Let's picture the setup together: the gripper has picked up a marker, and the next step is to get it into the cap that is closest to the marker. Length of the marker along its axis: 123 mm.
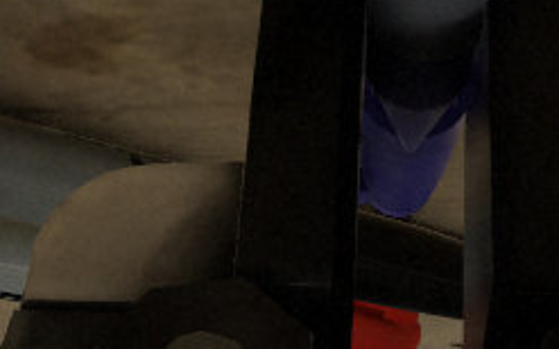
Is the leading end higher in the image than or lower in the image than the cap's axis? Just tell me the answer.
Lower
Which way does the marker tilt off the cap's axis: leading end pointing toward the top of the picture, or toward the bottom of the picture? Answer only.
Down
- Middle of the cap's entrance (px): (415, 82)
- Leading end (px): (409, 148)
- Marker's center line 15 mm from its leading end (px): (416, 84)
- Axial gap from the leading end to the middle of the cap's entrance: 11.6 mm
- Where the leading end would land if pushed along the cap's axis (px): (404, 175)
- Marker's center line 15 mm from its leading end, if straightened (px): (417, 105)
